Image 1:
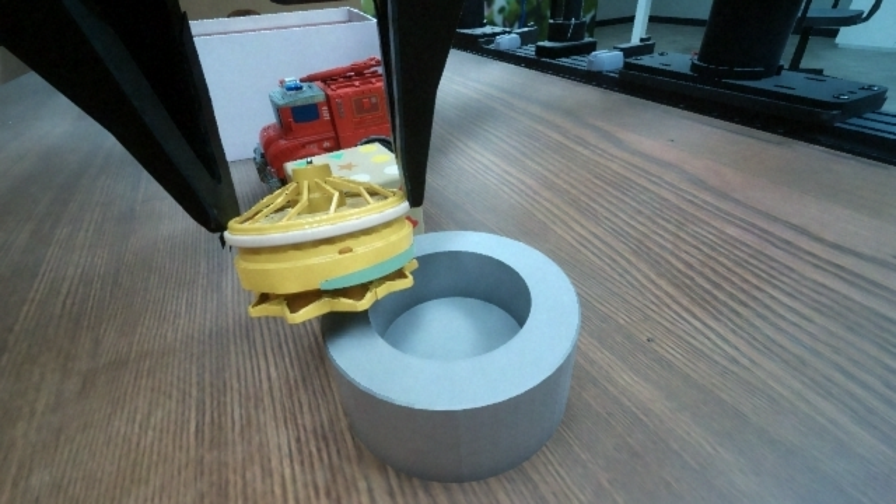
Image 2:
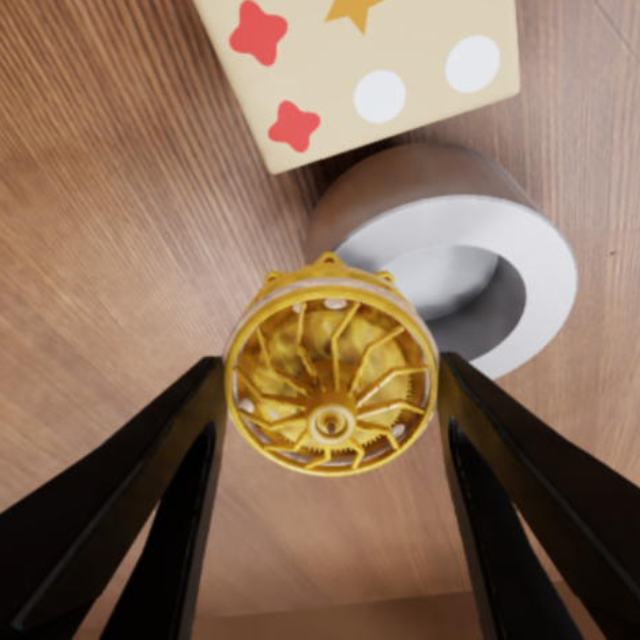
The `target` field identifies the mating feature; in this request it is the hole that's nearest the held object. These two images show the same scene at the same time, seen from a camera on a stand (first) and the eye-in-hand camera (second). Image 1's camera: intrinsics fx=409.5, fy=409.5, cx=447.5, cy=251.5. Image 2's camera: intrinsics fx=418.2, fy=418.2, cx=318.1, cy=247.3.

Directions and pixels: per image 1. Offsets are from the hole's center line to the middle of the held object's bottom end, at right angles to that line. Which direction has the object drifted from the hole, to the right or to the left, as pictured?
It has drifted to the left.
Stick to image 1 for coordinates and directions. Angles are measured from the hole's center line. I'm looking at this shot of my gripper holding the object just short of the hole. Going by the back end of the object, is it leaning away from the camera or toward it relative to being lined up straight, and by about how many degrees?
Away from the camera, 19°
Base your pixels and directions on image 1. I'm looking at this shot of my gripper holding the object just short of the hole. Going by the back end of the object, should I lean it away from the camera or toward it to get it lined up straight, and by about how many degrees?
Toward the camera, 19°
